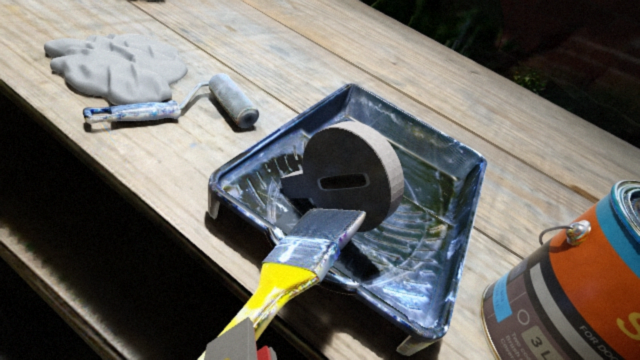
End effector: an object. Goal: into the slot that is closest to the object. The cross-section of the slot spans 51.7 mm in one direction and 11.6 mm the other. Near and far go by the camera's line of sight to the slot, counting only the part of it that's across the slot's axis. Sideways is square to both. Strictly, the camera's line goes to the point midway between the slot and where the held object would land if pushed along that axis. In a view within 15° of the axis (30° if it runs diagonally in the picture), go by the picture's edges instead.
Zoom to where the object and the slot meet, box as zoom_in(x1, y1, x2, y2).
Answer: zoom_in(160, 40, 480, 360)
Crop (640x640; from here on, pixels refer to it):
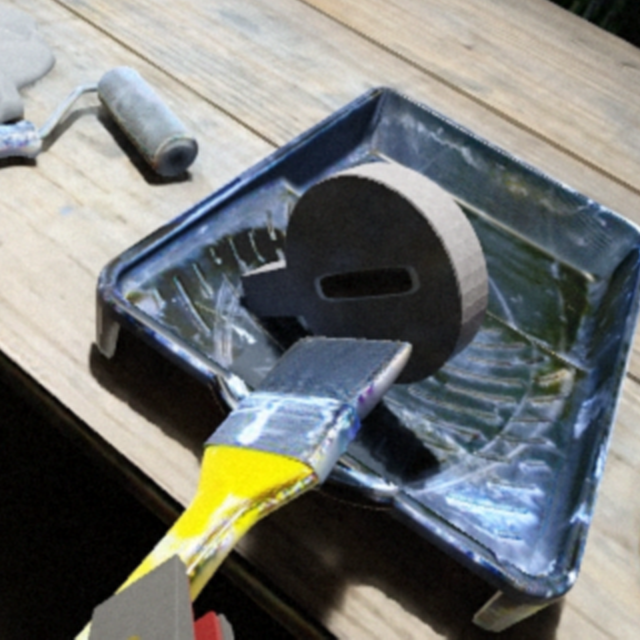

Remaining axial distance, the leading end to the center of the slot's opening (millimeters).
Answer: 27.1 mm

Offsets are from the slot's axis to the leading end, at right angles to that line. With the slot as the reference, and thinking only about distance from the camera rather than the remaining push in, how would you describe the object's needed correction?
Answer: Further from the camera

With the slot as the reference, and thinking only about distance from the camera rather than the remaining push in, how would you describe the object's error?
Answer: Closer to the camera than the target

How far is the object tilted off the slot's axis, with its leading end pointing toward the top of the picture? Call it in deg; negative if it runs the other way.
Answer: 13.3

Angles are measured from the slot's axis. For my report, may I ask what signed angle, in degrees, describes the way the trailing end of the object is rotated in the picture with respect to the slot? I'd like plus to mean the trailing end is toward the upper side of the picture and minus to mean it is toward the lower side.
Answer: -13.3°

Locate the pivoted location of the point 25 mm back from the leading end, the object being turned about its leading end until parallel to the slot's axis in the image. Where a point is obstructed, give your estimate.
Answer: (311, 371)

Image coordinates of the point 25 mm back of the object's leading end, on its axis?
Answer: (324, 382)

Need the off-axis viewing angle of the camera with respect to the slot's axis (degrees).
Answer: 45.1 degrees

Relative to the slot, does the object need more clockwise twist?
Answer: No.

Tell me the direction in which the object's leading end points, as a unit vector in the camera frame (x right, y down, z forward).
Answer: [0.49, -0.50, 0.72]

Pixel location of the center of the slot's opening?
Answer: (363, 284)

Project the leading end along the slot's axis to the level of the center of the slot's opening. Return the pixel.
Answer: (396, 316)
